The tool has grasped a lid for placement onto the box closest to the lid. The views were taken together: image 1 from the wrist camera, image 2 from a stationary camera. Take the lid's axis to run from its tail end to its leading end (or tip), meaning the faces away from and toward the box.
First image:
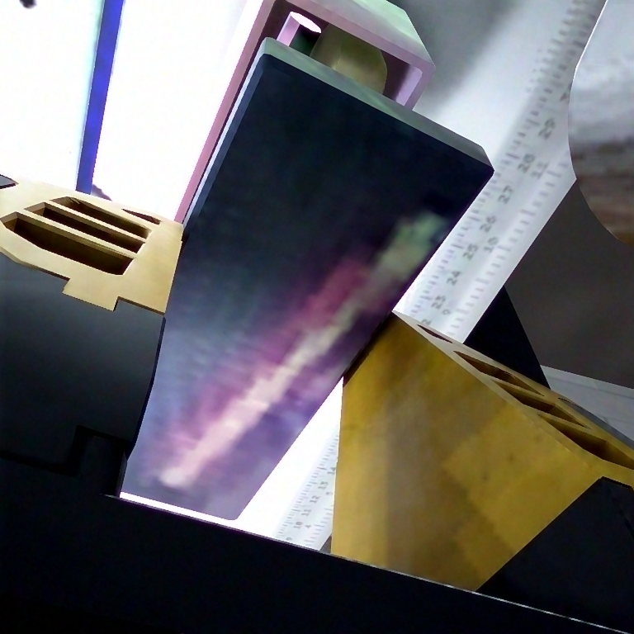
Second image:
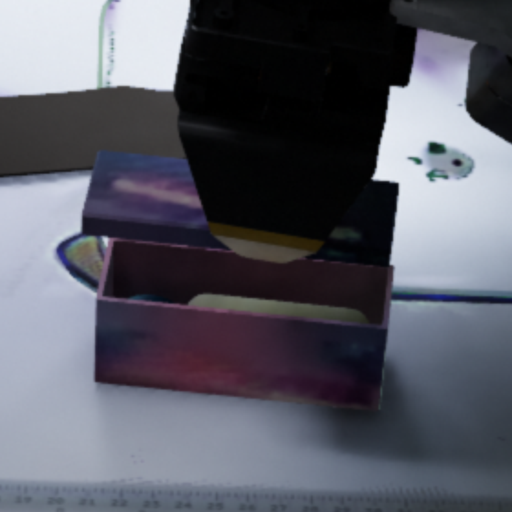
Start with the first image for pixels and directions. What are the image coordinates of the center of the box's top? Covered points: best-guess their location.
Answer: (253, 235)
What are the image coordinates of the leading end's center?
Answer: (248, 327)
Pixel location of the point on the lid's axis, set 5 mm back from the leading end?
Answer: (246, 345)
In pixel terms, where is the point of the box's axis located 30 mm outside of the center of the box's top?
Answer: (249, 327)
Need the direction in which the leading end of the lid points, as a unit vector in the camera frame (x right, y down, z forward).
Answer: [-0.02, -0.64, 0.77]
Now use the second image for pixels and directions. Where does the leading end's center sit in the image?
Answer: (241, 217)
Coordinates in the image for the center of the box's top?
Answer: (246, 282)
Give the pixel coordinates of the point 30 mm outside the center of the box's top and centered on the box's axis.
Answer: (250, 209)
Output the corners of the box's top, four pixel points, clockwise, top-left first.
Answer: (109, 237), (392, 266), (385, 329), (96, 299)
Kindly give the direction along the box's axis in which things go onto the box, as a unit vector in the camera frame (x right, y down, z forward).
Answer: [-0.08, 0.76, 0.64]
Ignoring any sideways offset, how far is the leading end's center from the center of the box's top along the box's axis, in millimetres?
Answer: 26.9 mm
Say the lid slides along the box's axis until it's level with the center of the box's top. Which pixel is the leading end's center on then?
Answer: (237, 282)
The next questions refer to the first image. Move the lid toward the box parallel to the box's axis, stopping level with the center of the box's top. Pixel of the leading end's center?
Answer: (251, 246)
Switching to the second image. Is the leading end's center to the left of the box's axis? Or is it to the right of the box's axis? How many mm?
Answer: 2.8 mm left
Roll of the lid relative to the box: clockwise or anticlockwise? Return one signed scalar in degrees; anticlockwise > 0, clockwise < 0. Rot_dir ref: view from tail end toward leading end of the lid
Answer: -1
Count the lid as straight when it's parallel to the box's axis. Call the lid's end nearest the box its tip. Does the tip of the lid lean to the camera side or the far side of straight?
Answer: It leans to the camera side, by 2°.
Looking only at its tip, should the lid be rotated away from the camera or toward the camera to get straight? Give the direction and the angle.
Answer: Away from the camera, 2°
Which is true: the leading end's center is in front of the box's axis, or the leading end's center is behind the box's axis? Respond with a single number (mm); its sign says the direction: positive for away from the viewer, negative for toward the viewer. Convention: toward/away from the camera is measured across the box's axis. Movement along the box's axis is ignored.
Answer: -0.5
